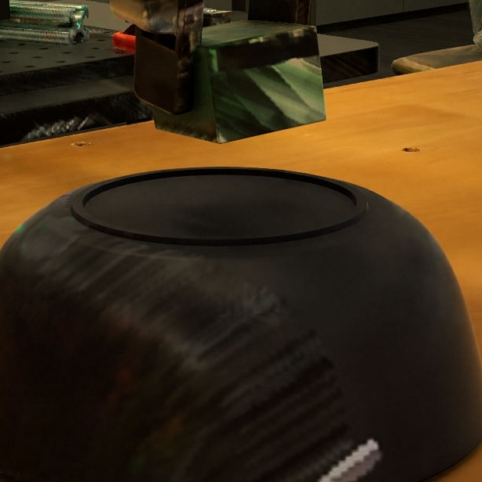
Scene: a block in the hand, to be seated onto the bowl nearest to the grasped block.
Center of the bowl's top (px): (217, 206)
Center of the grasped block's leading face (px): (239, 125)
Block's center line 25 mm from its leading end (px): (230, 43)
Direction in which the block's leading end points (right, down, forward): [0.12, 0.97, 0.22]
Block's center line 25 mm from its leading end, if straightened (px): (238, 43)
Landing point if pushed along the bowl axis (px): (240, 206)

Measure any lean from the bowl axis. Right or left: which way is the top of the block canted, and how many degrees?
Left, 6 degrees

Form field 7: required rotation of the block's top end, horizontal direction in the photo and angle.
Right, 6°

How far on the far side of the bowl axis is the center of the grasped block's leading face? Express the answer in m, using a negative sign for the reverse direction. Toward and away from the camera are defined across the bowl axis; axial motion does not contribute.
-0.0004

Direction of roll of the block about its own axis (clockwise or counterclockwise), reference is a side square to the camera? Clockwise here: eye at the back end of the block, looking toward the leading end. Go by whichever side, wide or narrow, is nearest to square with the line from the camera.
Counterclockwise

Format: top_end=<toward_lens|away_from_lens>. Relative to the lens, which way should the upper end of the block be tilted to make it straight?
top_end=toward_lens

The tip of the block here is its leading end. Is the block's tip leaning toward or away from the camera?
It's leaning toward the camera.

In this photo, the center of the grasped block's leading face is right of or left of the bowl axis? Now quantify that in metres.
Right, 0.0070 m

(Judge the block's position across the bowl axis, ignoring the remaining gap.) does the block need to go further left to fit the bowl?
yes

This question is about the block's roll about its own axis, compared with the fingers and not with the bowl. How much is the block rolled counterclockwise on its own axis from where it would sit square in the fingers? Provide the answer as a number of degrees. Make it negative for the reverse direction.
-11
